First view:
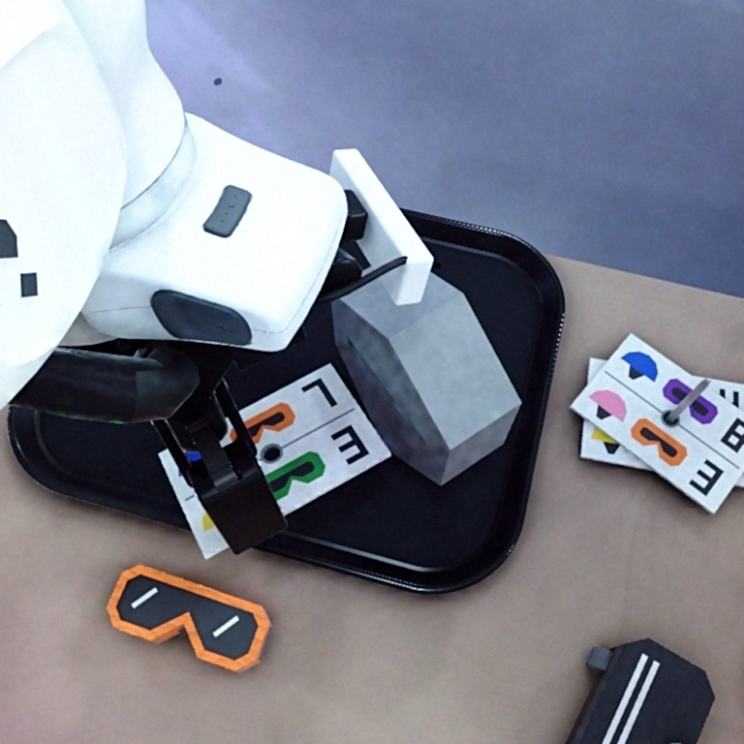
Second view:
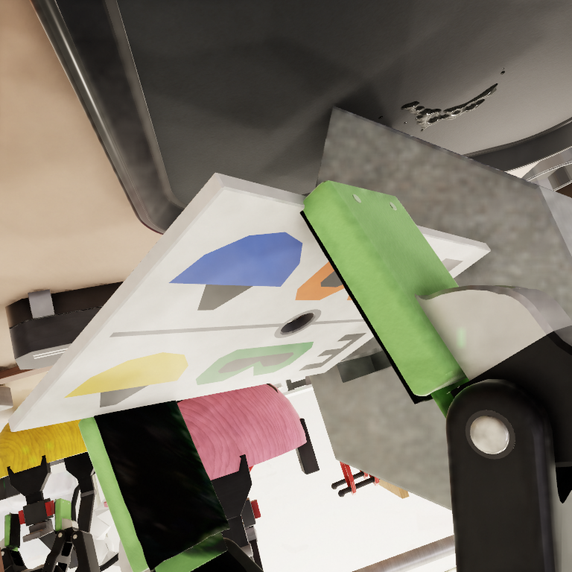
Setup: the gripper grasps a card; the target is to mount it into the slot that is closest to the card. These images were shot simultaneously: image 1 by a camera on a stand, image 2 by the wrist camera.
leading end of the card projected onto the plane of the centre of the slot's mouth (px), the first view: (382, 393)
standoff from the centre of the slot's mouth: 15.3 mm
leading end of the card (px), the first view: (359, 407)
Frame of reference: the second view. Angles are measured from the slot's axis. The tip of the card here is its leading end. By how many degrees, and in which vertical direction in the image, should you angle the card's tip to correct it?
2° up
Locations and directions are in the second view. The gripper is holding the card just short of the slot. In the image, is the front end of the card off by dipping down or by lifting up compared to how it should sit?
down
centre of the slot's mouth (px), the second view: (421, 343)
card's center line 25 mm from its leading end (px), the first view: (320, 428)
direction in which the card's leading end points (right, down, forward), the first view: [0.87, -0.46, 0.18]
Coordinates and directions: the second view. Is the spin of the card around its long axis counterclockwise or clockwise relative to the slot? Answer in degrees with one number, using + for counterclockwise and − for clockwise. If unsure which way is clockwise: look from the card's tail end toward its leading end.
13
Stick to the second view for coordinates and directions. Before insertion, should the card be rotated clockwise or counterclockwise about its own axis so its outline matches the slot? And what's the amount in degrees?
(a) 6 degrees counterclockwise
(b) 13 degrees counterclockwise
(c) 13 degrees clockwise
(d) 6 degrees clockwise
c
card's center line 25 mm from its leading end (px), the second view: (357, 316)
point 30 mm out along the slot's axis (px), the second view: (375, 353)
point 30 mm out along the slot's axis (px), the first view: (340, 419)
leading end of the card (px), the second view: (397, 314)
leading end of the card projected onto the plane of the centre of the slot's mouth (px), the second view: (419, 311)
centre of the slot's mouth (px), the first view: (385, 390)
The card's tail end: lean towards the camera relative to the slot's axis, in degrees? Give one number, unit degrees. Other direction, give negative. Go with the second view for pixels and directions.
4
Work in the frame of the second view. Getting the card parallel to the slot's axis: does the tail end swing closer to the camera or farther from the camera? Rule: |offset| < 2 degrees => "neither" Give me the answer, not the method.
farther
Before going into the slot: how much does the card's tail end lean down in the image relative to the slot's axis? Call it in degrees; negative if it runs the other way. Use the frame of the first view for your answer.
-4
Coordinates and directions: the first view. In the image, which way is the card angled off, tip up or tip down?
Tip down
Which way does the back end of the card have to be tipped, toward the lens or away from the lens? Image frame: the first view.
Toward the lens
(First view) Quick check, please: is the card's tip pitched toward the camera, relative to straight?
Yes
